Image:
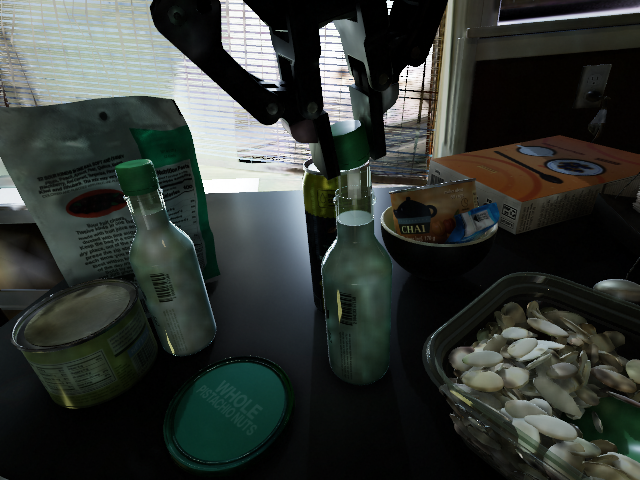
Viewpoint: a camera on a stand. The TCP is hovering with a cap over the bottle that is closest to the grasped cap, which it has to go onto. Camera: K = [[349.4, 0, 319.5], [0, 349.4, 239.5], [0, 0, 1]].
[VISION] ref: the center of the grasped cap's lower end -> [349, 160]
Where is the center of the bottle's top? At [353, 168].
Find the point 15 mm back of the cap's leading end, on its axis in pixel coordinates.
[343, 136]
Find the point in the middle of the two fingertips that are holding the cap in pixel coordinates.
[349, 161]
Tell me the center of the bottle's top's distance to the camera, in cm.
21.3 cm
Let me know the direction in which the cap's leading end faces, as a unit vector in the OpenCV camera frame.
[0.25, 0.78, 0.58]
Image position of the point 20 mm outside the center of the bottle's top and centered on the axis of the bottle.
[352, 134]
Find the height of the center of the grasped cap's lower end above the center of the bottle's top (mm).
6 mm
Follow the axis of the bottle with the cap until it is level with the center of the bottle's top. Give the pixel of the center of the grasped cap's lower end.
[349, 170]
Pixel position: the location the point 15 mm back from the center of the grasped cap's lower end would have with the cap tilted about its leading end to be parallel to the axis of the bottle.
[348, 134]
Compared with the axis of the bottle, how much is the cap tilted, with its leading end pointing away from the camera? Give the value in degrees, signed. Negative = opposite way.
9
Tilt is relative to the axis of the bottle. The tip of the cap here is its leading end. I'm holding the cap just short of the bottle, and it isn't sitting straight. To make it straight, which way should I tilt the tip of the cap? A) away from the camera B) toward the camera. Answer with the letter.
B
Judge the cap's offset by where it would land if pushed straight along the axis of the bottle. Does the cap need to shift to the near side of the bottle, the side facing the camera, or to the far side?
far
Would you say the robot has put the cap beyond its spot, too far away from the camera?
No
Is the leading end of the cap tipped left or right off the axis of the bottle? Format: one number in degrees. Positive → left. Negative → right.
-10
